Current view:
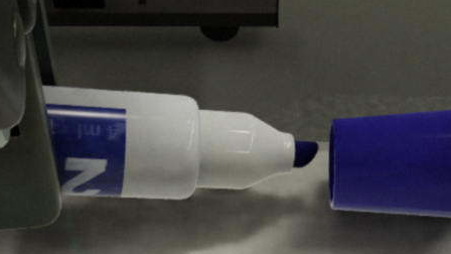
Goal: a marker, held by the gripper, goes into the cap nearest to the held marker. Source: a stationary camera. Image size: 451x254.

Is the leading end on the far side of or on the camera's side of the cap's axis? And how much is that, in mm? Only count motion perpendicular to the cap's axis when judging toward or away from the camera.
Unclear from this view: probably between 7.0 mm to the camera's side and 4.0 mm to the far side. A closer look or another angle would help.
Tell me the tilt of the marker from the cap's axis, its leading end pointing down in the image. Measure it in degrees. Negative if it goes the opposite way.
+3.3
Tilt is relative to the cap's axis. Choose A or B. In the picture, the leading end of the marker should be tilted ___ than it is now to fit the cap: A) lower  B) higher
B
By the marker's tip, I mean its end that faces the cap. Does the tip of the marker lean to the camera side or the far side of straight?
It leans to the far side, by 14.6°.
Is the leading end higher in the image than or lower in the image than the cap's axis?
higher
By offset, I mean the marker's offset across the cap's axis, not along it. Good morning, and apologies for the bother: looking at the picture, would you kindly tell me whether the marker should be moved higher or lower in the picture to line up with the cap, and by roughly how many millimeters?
Lower, by 2.5 mm
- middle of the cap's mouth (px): (331, 164)
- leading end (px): (316, 150)
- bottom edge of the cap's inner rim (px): (331, 203)
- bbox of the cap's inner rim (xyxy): [329, 125, 334, 203]
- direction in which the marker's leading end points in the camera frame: [0.98, 0.02, 0.22]
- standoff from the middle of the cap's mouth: 2.5 mm
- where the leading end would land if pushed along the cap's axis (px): (331, 150)
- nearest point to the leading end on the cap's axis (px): (317, 164)
